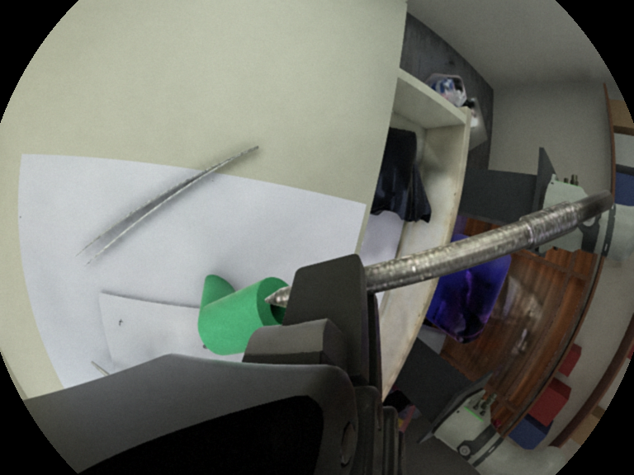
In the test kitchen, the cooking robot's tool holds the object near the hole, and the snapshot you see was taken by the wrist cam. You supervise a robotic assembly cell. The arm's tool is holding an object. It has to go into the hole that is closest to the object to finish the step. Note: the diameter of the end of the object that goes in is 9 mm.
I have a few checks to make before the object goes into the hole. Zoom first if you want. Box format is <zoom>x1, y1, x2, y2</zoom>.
<zoom>200, 240, 310, 350</zoom>
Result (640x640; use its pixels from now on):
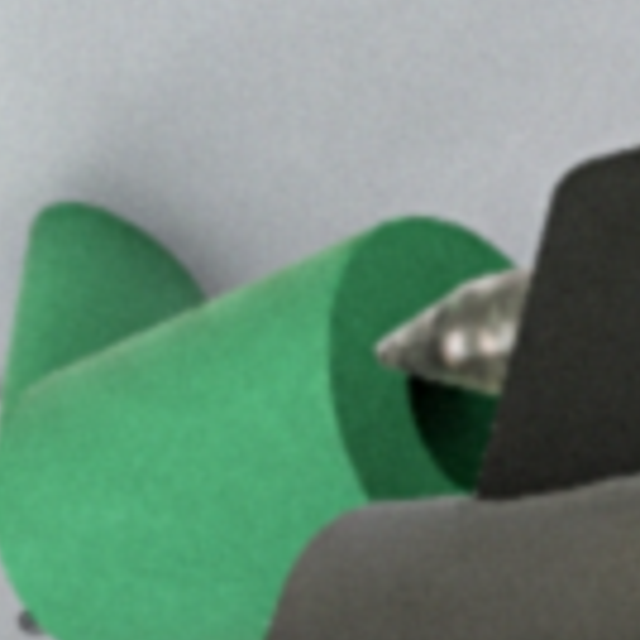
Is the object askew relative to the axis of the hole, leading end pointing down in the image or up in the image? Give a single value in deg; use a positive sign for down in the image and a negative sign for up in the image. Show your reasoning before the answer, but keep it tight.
Leading end at [381, 354]
10 mm back along its center line: [512, 331]
If it were straight, that would be at [495, 310]
The difference has a component of 26.0 px down in the image
At about 16.21 px/mm, that's 26.0 / 16.21 = 1.6 mm
Its rear end leans asin(1.6 / 10) = 9° that way, so its leading end points up in the image
Final answer: -9
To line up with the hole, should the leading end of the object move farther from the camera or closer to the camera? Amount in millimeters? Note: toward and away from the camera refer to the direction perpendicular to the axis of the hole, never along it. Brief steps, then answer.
Leading end at [381, 354], hole at [475, 405]
Gap along the axis ≈ 2.7 mm
Pushed straight in, it lands at [353, 365]
Its miss has a component of 100.4 px closer to the camera
Scale that way ≈ 9.11 px/mm
Offset = 100.4 / 9.11 = 11.0 mm
Final answer: farther, 11.0 mm
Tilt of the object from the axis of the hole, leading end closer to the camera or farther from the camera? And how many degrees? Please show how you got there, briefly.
If it were straight, the object would be seen about 49° from end-on
It's seen about 56° from end-on
Its rear end leans 56 - 49 = 7° farther from the camera, so its leading end points closer to the camera
Final answer: closer, 7°
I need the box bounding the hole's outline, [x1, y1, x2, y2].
[406, 311, 538, 501]
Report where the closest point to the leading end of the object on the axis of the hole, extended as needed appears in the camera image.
[503, 395]
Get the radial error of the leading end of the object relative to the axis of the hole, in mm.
12.3 mm
